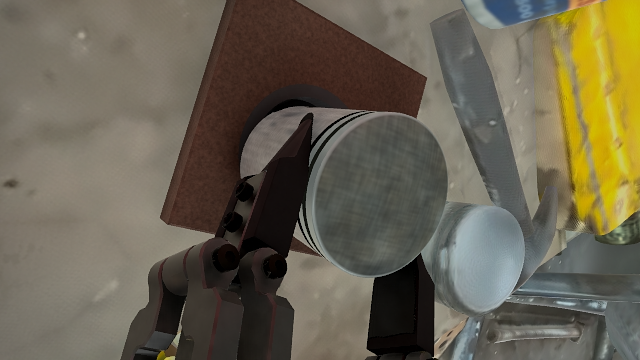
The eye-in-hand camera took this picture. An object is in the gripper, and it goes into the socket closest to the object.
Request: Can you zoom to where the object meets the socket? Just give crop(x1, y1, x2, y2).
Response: crop(150, 0, 440, 290)
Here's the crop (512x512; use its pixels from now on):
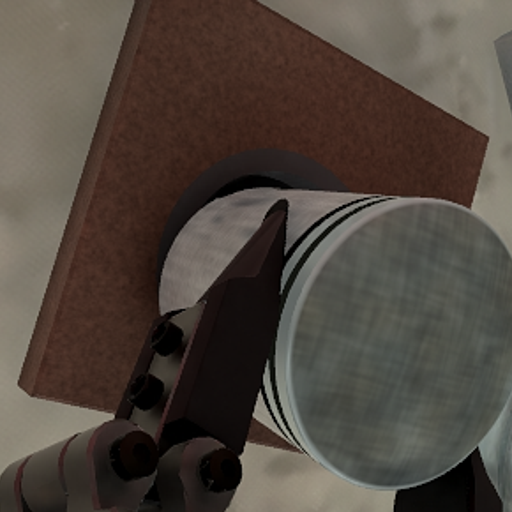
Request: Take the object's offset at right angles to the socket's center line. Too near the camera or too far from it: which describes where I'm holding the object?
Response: Too near the camera.
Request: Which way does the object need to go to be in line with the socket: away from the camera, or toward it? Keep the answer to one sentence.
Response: It needs to go away from the camera.
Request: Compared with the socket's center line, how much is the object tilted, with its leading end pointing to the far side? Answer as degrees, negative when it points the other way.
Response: 2
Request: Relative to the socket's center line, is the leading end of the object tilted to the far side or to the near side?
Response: far side
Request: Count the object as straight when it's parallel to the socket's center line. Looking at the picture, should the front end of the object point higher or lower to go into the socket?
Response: lower
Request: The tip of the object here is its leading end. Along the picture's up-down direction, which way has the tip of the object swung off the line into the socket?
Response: Upward
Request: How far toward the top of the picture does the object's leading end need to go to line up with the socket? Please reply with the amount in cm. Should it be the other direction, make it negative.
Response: 0.5
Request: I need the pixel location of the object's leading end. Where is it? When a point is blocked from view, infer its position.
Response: [260, 293]
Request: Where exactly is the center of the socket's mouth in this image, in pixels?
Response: [276, 276]
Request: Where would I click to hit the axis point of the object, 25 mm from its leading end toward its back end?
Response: [305, 309]
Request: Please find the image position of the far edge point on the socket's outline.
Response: [359, 283]
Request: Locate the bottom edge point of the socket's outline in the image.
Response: [267, 379]
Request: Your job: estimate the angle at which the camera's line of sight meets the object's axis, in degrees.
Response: 27°
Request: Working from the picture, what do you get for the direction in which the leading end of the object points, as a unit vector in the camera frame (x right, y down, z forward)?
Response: [-0.48, -0.18, 0.86]
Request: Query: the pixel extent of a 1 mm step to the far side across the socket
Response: 3.1
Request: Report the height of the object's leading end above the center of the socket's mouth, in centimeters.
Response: 0.7 cm
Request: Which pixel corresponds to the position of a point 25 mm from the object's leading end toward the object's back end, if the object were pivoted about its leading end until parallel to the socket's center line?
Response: [309, 298]
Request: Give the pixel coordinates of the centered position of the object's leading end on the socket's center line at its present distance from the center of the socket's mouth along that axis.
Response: [289, 277]
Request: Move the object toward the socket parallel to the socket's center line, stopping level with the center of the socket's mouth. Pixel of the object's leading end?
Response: [247, 291]
